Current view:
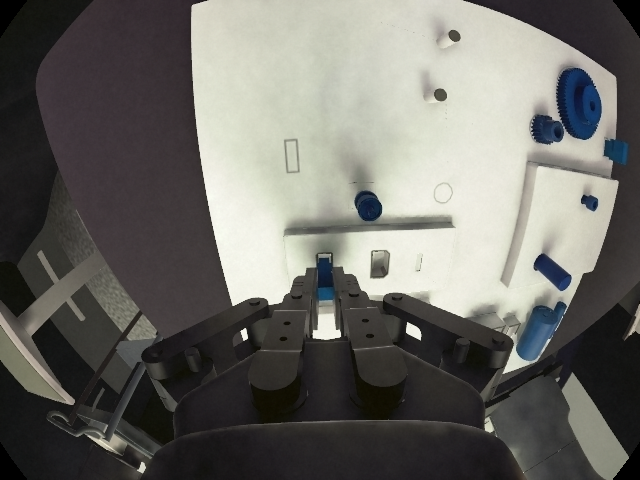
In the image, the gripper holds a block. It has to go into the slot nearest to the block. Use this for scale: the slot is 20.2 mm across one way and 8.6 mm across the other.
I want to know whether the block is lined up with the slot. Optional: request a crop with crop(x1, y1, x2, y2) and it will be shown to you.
crop(290, 230, 390, 330)
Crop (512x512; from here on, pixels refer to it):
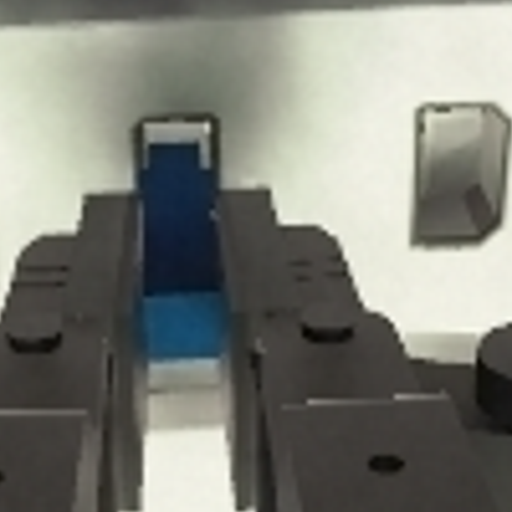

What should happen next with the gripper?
It's lined up and straight, so push it straight in.

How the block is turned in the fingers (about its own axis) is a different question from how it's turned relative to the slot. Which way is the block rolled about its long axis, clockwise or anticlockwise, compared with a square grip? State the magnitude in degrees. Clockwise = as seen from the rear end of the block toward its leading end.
anticlockwise, 3°
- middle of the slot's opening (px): (179, 191)
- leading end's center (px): (180, 200)
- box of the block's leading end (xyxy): [148, 138, 209, 259]
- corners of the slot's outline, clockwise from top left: (142, 124), (210, 120), (215, 254), (151, 257)
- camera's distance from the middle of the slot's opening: 17.3 cm
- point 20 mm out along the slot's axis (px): (184, 280)
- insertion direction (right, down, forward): [-0.01, -0.43, 0.90]
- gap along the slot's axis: 2 mm
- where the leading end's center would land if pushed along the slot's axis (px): (179, 191)
